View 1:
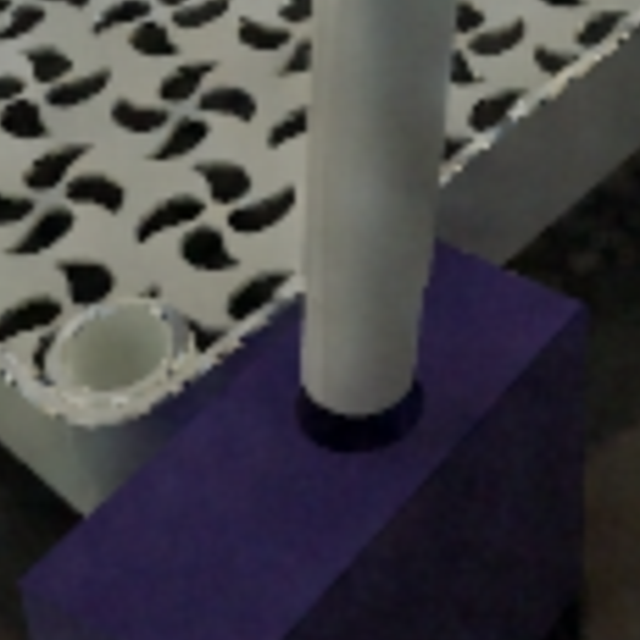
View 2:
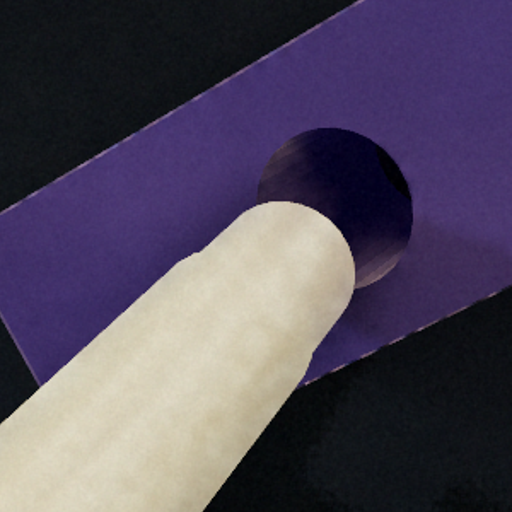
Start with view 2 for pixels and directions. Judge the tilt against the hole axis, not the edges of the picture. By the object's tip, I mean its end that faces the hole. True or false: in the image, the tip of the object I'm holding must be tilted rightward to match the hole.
True

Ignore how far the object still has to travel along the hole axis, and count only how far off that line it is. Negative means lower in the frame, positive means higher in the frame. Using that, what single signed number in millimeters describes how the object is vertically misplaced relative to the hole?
-4 mm

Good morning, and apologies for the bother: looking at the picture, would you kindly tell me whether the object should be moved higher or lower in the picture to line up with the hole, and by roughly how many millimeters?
Higher, by 4 mm

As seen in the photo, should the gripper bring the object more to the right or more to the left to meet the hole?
It should bring it more to the right.

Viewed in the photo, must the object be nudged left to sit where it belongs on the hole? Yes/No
No

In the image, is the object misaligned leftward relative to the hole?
Yes

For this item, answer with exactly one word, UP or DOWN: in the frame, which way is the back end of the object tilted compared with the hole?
DOWN

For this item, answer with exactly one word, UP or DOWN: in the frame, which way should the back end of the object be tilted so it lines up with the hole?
UP

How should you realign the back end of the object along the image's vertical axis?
Tilt it up
